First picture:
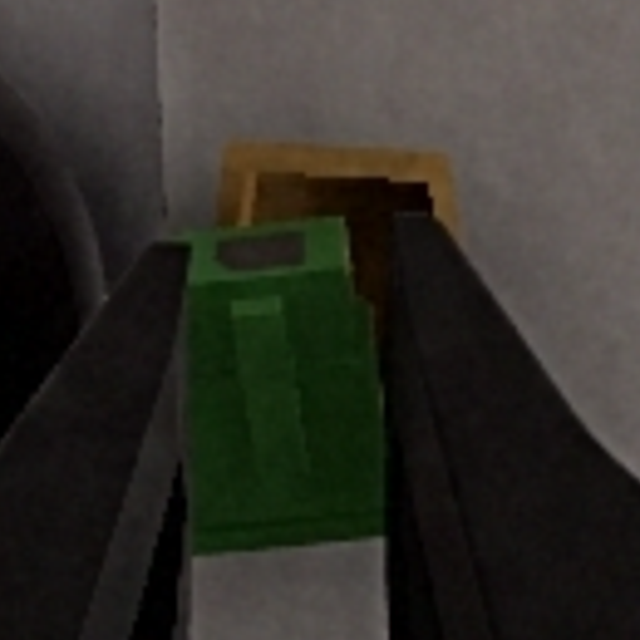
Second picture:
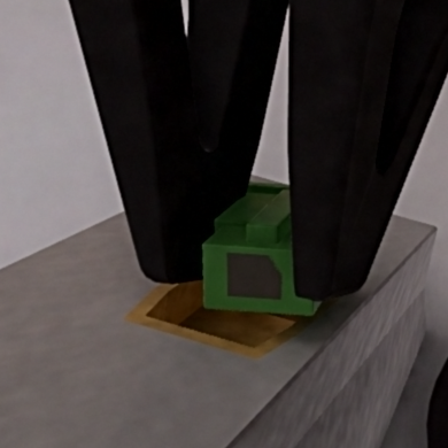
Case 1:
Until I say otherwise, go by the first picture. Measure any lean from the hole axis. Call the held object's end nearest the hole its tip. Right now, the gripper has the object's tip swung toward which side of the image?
Left
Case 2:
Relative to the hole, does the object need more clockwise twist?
Yes.
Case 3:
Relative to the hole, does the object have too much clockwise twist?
No.
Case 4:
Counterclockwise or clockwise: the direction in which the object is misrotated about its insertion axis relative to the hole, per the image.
counterclockwise
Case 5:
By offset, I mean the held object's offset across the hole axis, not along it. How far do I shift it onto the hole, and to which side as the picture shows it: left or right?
3 mm to the right
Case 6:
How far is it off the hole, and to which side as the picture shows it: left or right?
3 mm to the left
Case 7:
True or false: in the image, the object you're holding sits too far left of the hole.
True
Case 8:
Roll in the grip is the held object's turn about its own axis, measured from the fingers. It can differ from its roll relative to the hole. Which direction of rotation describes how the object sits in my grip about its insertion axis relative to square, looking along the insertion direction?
Counterclockwise
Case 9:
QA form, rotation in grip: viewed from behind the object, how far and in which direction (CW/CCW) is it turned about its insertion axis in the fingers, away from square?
8° CCW
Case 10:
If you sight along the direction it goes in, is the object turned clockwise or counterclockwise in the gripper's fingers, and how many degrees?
Counterclockwise, 8 degrees
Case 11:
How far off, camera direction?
3 mm too far from the camera.
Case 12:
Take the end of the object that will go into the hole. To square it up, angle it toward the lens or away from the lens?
Toward the lens
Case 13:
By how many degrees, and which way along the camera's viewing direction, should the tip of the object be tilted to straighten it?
4° toward the camera
